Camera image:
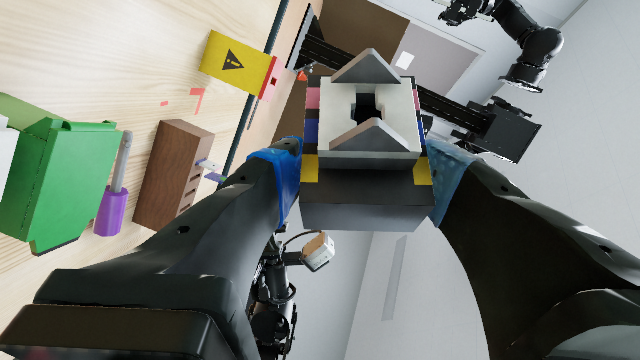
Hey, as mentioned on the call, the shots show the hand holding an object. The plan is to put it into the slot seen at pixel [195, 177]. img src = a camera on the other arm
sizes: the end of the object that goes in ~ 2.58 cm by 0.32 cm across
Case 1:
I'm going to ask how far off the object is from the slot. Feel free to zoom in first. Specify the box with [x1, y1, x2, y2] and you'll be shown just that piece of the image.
[160, 110, 260, 210]
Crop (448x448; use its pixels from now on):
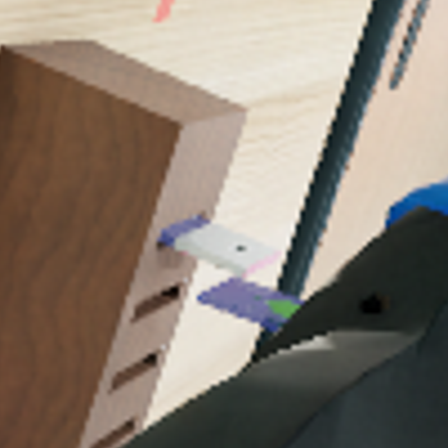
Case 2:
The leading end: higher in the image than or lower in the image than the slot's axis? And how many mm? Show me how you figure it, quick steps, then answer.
Leading end at (215, 287), slot at (157, 302)
Gap along the axis ≈ 14.6 mm
Pushed straight in, it lands at (169, 268)
Its miss has a component of 35.7 px up in the image
Scale that way ≈ 3.35 px/mm
Offset = 35.7 / 3.35 = 10.7 mm
Answer: Higher, 10.7 mm
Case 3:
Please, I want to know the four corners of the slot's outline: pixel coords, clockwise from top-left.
(137, 304), (182, 282), (176, 300), (131, 323)
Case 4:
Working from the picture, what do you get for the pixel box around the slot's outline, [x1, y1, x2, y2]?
[131, 282, 182, 323]
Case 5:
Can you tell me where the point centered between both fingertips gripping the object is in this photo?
(428, 326)
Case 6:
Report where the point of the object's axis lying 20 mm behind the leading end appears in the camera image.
(278, 311)
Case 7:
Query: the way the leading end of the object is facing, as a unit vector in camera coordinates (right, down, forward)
[-0.94, -0.35, -0.04]
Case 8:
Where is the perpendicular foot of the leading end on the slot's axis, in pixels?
(202, 321)
